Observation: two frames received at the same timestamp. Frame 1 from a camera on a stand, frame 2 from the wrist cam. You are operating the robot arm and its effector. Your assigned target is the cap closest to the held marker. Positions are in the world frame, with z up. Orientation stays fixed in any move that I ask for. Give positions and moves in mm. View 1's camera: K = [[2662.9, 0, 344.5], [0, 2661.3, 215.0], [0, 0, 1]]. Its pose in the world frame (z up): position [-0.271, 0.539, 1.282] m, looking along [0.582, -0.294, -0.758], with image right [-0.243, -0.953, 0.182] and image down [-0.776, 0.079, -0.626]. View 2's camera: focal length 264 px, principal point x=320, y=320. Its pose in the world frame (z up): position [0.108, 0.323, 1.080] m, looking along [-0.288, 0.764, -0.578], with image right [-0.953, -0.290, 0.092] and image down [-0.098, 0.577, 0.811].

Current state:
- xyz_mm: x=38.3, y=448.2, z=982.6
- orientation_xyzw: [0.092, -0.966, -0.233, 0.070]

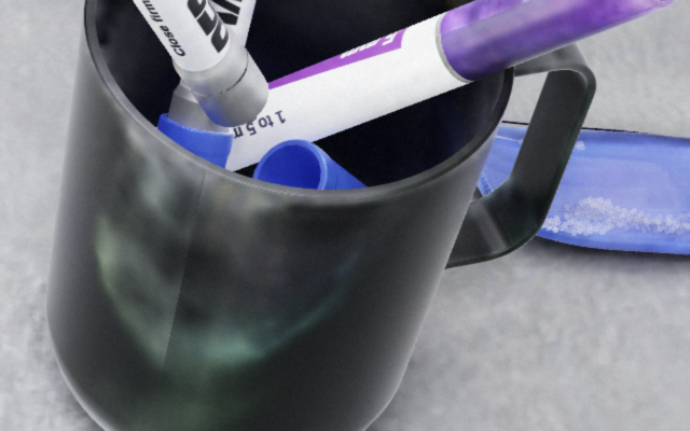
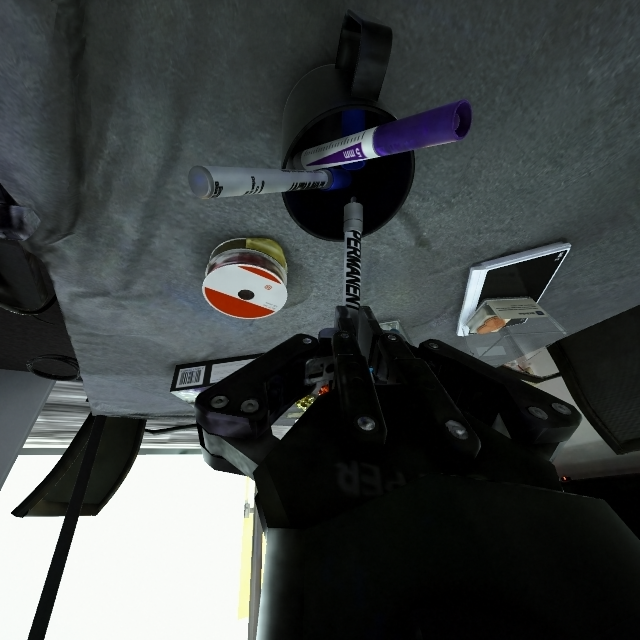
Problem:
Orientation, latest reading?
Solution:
[0.092, -0.966, -0.233, 0.070]

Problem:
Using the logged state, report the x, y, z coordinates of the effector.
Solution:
x=38.3, y=448.2, z=982.6
